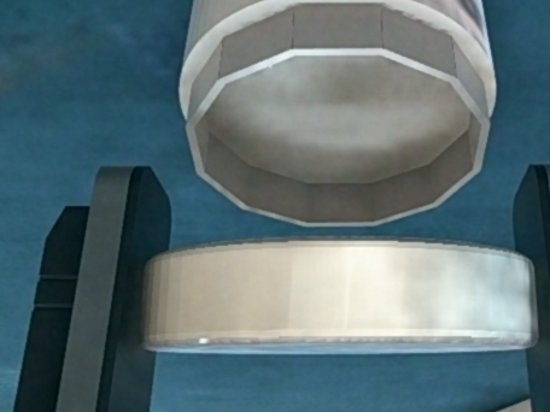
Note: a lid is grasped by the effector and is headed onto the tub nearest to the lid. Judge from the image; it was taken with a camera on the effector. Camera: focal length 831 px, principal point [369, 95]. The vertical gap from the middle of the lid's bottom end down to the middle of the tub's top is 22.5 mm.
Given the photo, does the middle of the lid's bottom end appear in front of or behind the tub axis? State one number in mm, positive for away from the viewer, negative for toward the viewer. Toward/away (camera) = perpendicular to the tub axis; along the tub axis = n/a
-0.8
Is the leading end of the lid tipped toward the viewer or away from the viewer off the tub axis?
toward
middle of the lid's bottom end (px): [340, 264]
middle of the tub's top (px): [338, 149]
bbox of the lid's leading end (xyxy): [144, 234, 531, 283]
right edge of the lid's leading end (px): [528, 263]
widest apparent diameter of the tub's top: 303 px
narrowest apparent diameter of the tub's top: 179 px
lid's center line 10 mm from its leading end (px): [340, 331]
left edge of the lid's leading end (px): [149, 264]
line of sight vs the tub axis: 54 degrees
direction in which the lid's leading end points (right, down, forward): [-0.01, -0.95, 0.32]
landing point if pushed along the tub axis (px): [340, 146]
